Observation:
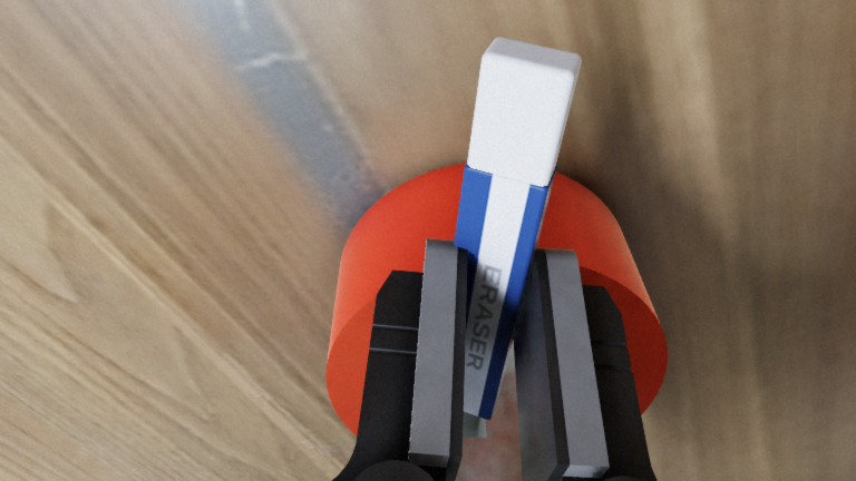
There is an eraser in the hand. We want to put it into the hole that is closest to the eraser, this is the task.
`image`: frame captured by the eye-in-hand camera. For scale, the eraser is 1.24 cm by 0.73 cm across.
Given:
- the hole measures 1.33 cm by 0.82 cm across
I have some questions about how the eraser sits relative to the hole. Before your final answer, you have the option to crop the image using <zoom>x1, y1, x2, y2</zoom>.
<zoom>300, 181, 600, 481</zoom>
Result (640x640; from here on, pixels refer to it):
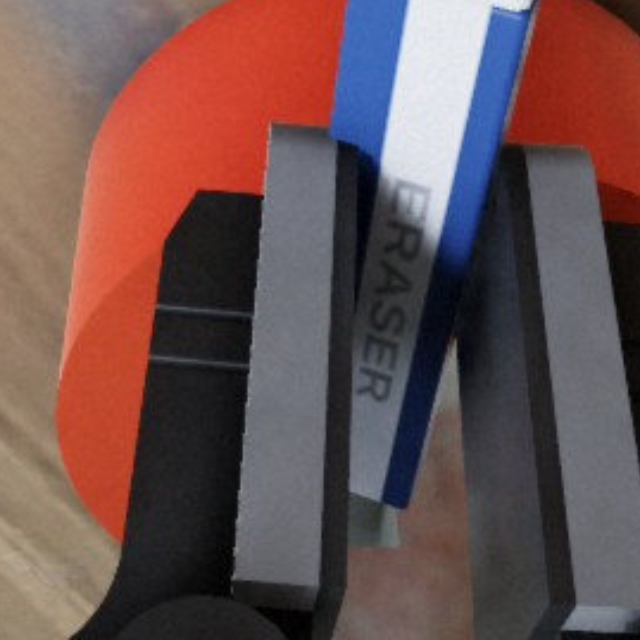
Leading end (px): (354, 461)
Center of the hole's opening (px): (330, 509)
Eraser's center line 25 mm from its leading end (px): (388, 287)
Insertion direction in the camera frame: [-0.08, 0.77, 0.63]
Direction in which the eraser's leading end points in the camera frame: [-0.07, 0.75, 0.66]
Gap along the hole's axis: 7.8 mm
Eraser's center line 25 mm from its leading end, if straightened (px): (390, 279)
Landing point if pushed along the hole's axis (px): (345, 510)
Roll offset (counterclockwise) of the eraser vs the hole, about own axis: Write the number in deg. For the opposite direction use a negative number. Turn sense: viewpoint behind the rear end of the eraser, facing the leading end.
-20.8
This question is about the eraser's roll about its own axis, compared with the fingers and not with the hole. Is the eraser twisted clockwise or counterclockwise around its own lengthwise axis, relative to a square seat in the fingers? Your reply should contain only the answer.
Clockwise
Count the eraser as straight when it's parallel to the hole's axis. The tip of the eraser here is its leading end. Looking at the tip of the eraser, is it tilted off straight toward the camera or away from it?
Away
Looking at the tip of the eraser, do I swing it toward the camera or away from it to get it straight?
Toward
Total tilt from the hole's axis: 2.2 deg
